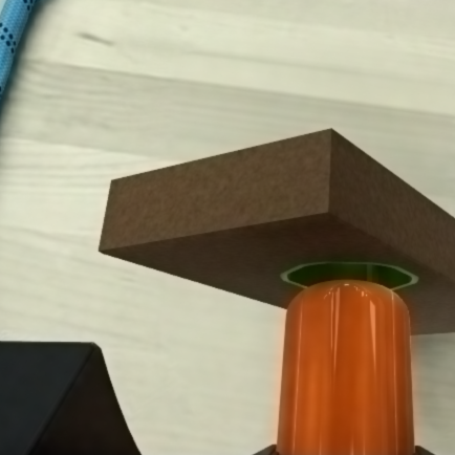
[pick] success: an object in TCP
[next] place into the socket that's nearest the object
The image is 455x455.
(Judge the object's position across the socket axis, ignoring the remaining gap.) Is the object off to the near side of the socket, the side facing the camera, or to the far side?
near
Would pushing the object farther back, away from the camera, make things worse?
No
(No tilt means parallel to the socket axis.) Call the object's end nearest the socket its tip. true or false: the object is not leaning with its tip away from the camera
false
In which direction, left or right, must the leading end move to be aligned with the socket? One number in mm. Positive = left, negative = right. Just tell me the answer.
-0.2
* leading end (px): (348, 295)
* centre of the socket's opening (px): (349, 278)
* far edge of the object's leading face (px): (347, 314)
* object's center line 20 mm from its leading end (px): (346, 380)
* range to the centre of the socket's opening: 19.0 cm
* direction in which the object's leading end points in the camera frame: [0.01, -0.81, 0.58]
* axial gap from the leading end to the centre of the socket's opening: 8.9 mm
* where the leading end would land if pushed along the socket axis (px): (348, 259)
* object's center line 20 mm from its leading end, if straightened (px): (345, 383)
